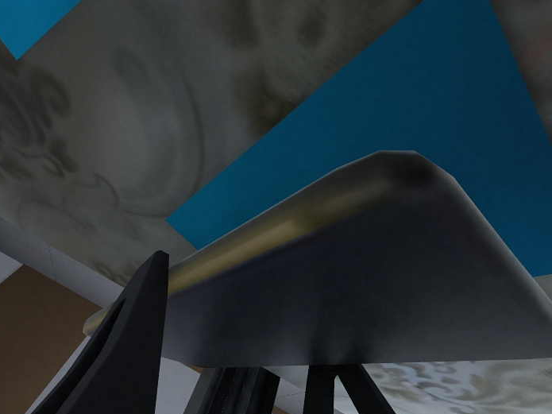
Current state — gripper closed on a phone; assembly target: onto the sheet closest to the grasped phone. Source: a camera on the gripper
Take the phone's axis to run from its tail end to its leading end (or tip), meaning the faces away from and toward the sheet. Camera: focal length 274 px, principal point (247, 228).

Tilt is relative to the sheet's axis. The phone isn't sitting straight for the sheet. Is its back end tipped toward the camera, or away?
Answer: Away
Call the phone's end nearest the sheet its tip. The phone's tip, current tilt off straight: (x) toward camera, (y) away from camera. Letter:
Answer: x
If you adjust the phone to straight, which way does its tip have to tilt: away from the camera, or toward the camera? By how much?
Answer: Away from the camera, 10 degrees
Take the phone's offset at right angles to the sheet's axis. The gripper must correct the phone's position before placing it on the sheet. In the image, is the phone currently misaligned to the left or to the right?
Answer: To the left
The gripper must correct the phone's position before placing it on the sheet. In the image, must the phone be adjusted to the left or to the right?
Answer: To the right
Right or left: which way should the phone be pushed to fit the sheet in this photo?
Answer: It should be pushed to the right.
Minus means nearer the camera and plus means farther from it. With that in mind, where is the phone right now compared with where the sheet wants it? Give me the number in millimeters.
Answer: +14.0 mm
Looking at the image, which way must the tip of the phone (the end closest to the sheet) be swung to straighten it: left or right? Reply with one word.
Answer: right
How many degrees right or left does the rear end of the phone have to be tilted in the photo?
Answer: 12° left.
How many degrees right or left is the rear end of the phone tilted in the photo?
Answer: 12° right.
